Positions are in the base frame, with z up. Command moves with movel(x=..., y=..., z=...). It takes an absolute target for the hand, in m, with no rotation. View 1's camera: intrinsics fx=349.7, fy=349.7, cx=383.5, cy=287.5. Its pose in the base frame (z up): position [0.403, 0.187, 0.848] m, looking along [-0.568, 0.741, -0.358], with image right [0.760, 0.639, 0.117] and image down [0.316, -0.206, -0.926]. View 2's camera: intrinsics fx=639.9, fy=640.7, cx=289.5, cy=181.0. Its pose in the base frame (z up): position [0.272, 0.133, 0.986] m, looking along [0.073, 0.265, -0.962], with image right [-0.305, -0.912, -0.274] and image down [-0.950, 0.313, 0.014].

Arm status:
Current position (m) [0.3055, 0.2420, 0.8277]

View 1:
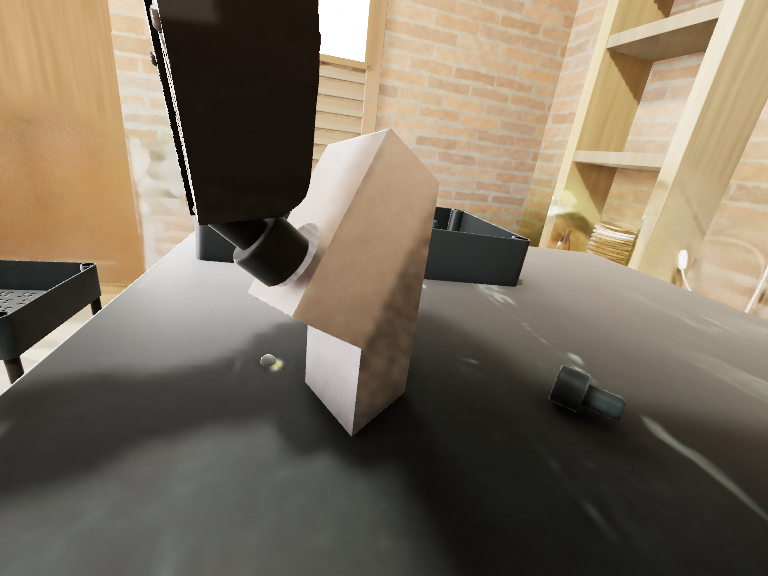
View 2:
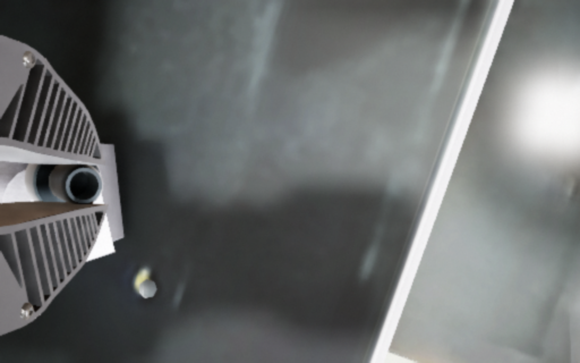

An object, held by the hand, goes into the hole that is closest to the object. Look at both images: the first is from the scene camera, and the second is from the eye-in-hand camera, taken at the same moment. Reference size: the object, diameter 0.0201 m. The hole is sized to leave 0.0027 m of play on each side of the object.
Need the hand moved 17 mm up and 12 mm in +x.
movel(x=0.3175, y=0.2420, z=0.8447)
